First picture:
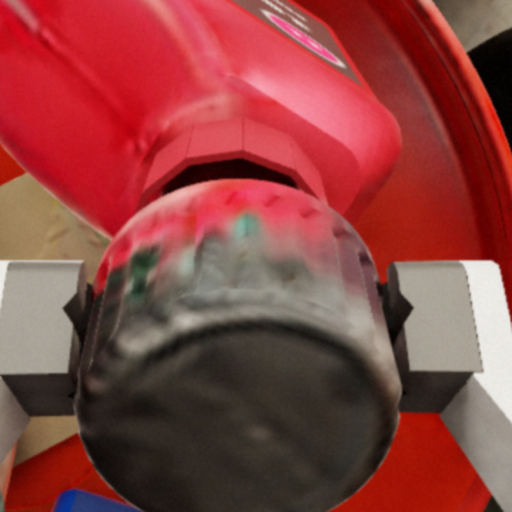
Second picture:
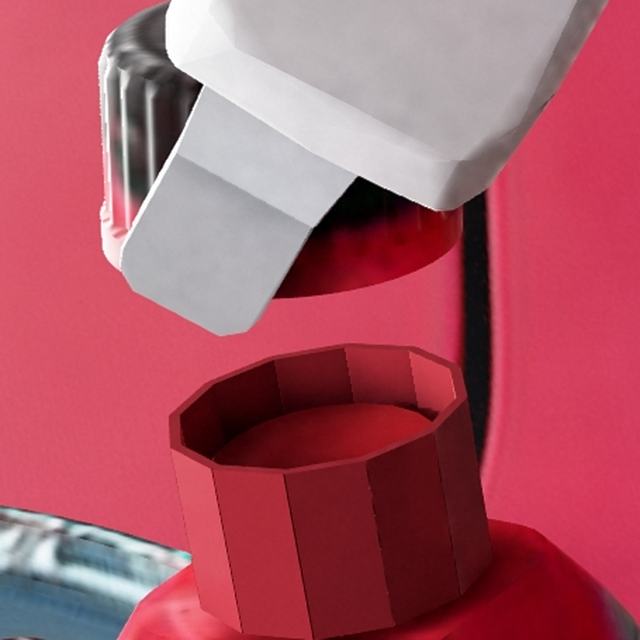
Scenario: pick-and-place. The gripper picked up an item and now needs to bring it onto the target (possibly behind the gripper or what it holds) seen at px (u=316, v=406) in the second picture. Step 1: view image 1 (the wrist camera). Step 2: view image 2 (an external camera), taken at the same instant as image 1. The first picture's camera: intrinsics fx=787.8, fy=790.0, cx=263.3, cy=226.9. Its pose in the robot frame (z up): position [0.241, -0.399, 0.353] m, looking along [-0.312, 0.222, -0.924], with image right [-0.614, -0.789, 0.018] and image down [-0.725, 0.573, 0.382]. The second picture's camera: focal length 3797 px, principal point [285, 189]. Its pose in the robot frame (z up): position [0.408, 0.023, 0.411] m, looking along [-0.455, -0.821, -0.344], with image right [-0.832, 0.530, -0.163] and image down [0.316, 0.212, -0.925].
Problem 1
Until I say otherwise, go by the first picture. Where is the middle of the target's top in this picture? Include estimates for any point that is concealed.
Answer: [231, 251]

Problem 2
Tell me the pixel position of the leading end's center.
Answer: [237, 309]

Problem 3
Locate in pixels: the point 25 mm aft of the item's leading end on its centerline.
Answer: [239, 421]

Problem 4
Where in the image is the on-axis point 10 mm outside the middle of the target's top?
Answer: [229, 275]

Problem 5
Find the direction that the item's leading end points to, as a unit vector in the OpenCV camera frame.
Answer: [-0.04, -0.48, 0.88]

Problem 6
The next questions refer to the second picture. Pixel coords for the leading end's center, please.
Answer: [282, 232]

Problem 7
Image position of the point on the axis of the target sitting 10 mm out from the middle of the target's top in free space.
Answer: [303, 333]

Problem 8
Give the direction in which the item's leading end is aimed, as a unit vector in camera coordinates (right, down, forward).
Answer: [0.06, 0.94, 0.34]

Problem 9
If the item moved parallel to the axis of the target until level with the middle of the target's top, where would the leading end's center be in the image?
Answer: [312, 401]

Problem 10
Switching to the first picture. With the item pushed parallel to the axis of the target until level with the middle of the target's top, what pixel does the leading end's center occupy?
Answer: [239, 248]

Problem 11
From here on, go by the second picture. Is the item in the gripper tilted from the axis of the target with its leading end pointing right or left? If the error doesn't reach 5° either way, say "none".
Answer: left

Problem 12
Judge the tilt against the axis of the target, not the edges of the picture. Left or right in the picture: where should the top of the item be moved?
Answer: Left

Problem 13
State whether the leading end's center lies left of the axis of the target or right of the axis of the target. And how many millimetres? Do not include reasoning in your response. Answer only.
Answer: 0 mm

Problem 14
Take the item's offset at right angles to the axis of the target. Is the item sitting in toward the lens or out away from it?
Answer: out

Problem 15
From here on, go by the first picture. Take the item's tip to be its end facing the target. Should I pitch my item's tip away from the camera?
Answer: Yes.

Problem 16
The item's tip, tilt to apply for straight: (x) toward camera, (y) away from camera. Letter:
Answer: y
